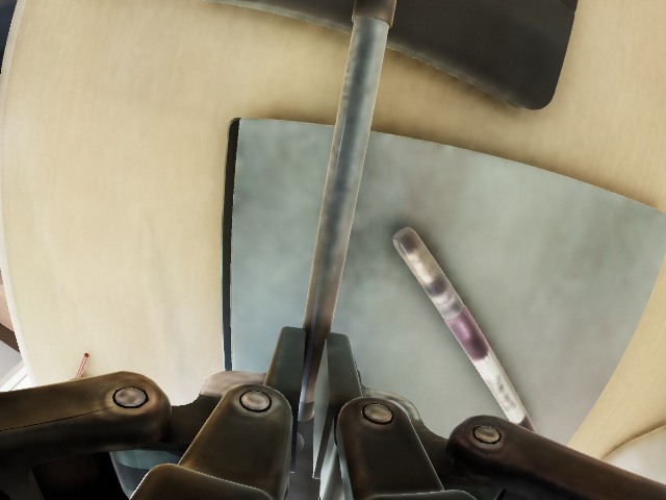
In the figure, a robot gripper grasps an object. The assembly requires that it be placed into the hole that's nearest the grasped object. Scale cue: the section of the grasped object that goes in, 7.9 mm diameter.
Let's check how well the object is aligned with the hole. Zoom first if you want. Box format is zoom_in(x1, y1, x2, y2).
zoom_in(200, 290, 370, 460)
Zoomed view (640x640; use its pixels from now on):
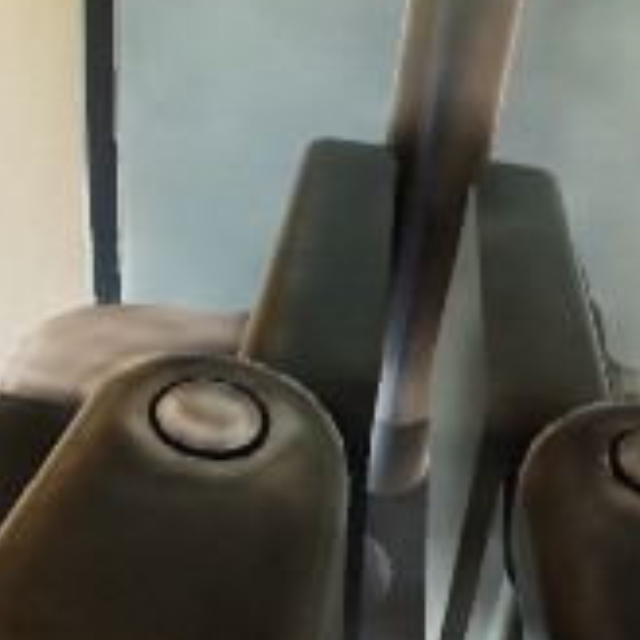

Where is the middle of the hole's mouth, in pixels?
[337, 573]

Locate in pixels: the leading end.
[381, 468]

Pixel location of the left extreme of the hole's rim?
[284, 579]

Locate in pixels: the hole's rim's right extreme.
[390, 566]

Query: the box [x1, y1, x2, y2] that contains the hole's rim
[284, 526, 391, 621]

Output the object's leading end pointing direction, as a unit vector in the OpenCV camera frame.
[-0.17, 0.92, 0.35]

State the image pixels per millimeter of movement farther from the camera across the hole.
8.9

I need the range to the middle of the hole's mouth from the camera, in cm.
13.2 cm

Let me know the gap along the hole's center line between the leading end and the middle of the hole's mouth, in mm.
18.7 mm

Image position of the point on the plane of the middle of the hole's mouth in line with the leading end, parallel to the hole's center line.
[389, 546]

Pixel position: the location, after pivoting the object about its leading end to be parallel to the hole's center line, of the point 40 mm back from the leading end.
[353, 195]

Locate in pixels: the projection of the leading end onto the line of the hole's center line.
[321, 498]

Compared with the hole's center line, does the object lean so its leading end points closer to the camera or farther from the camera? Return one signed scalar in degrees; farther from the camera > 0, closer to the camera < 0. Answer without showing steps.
-13

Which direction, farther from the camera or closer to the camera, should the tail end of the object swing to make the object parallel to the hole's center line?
closer

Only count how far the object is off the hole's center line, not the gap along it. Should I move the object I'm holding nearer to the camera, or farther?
I should move it nearer.

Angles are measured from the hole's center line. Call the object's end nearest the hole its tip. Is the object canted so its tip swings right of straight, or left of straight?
Left
